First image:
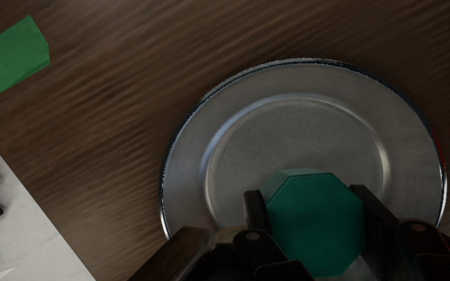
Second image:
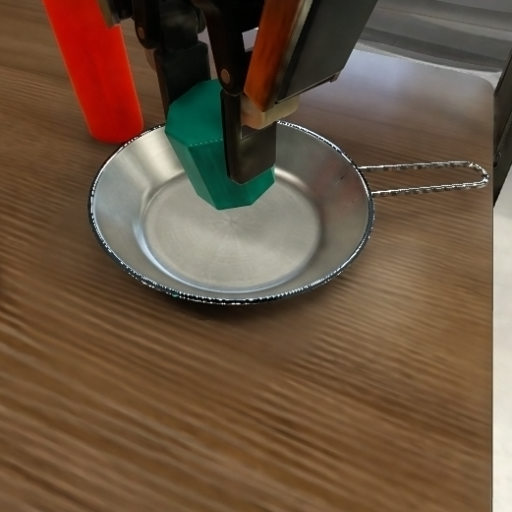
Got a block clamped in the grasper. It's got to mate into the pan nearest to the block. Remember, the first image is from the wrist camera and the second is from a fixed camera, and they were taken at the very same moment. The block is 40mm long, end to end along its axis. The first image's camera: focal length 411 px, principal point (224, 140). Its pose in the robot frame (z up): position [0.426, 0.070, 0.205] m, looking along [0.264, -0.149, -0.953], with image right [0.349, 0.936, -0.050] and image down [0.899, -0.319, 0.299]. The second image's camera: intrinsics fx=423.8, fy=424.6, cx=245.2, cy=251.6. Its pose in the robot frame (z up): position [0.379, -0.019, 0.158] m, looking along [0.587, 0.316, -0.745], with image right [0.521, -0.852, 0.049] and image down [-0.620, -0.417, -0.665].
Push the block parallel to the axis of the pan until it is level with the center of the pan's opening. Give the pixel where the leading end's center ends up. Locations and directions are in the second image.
(235, 191)
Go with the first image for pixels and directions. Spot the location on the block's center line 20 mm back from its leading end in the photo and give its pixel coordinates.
(305, 216)
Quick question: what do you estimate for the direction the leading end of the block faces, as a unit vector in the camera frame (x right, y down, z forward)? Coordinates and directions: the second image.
[0.24, 0.52, 0.82]
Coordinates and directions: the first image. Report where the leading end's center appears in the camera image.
(296, 209)
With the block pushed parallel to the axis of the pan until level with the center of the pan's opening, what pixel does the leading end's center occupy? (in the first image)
(294, 200)
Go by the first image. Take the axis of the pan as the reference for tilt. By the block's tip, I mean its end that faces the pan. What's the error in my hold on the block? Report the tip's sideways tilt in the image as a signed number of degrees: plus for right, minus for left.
-8°
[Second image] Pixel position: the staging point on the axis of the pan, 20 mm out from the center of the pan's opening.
(234, 154)
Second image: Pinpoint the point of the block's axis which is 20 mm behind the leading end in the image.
(223, 145)
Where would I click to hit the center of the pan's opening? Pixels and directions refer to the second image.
(232, 188)
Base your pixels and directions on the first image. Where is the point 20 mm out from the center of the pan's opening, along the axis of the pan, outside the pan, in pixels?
(304, 222)
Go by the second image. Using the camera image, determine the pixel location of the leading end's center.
(235, 176)
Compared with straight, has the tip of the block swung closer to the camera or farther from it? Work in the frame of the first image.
farther
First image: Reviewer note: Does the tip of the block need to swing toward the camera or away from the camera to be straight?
The tip needs to swing 17° toward the camera.
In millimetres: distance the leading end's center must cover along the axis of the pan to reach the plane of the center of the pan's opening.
9 mm
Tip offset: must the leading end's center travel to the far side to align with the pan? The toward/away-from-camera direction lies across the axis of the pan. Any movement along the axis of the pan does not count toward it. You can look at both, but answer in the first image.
yes
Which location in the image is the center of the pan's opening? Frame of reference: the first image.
(299, 201)
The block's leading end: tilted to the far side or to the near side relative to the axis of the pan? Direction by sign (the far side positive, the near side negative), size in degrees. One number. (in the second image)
9
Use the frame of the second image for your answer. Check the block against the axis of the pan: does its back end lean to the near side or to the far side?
near side
